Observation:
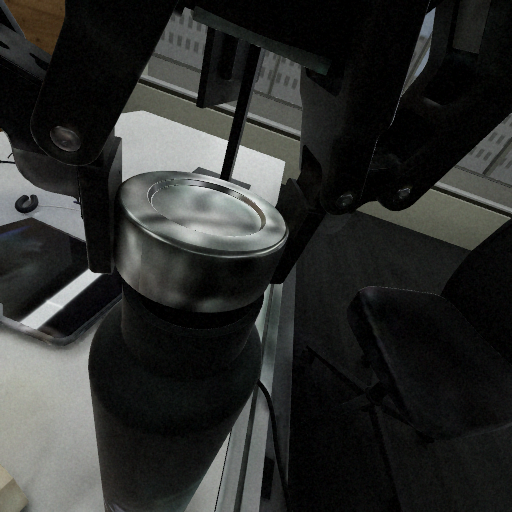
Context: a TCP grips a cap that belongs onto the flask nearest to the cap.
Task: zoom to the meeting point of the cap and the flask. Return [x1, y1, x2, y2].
[80, 190, 330, 440]
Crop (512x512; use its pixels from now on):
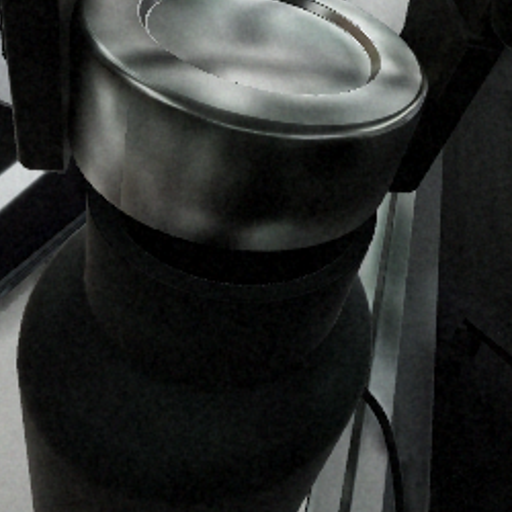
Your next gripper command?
Move the cap 1.9 mm right and 9.3 mm toward the camera. Then slide it straight on.
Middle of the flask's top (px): (244, 181)
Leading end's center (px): (243, 135)
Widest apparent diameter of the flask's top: 293 px
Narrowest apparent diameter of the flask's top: 197 px
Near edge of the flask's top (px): (218, 300)
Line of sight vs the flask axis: 48°
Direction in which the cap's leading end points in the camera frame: [-0.30, 0.80, 0.53]
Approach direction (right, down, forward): [-0.29, 0.78, 0.55]
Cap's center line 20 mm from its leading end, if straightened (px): (264, 40)
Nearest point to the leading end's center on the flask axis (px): (246, 170)
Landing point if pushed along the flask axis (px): (240, 146)
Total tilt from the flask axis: 2°
